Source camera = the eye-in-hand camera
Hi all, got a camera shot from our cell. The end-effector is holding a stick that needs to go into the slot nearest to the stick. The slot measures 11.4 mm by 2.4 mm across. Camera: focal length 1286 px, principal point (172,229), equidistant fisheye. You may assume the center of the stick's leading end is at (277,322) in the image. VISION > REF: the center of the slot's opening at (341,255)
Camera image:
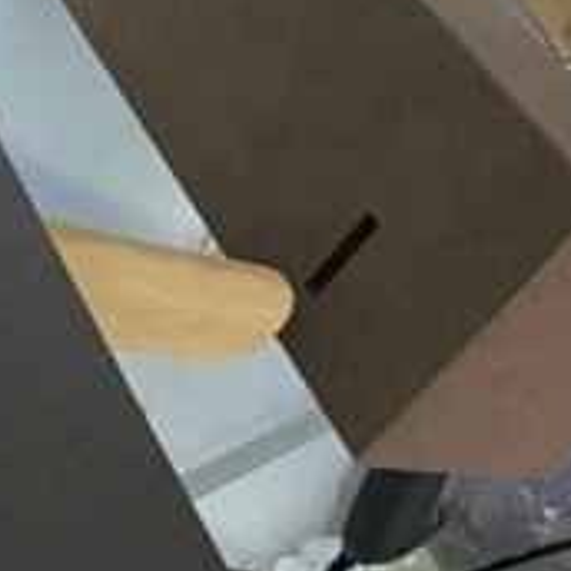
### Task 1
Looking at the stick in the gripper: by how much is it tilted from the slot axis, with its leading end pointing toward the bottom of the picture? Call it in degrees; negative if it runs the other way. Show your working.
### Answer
Leading end at (277,322)
20 mm back along its center line: (128,297)
If it were straight, that would be at (125,290)
The difference has a component of 5.6 px toward the bottom of the picture
At about 11.68 px/mm, that's 5.6 / 11.68 = 0.5 mm
Its back end leans asin(0.5 / 20) = 1° that way, so its leading end points toward the top of the picture
Final answer: -1

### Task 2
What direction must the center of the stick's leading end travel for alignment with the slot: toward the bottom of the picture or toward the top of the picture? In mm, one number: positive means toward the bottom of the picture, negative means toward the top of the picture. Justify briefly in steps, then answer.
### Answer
Leading end at (277,322), slot at (341,255)
Gap along the axis ≈ 15.8 mm
Pushed straight in, it lands at (373,343)
Its miss has a component of 76.9 px toward the bottom of the picture
Scale that way ≈ 9.3 px/mm
Offset = 76.9 / 9.3 = 8.3 mm
Final answer: -8.3

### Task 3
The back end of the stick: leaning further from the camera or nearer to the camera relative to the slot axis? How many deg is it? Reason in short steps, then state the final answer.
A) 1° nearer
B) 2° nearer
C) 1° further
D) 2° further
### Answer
Leading end at (277,322)
20 mm back along its center line: (128,297)
If it were straight, that would be at (125,290)
The difference has a component of 4.4 px nearer to the camera
At about 7.77 px/mm, that's 4.4 / 7.77 = 0.6 mm
Its back end leans asin(0.6 / 20) = 2° that way, so its leading end points further from the camera
Final answer: B

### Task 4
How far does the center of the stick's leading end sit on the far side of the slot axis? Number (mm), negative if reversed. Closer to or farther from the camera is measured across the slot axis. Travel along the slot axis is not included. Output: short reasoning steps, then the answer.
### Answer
Leading end at (277,322), slot at (341,255)
Gap along the axis ≈ 15.8 mm
Pushed straight in, it lands at (373,343)
Its miss has a component of 53.0 px nearer to the camera
Scale that way ≈ 7.27 px/mm
Offset = 53.0 / 7.27 = 7.3 mm
Final answer: -7.3
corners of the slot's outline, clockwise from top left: (368,210), (379,225), (314,299), (303,284)
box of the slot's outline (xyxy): [303, 210, 379, 299]
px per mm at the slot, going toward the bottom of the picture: 9.1
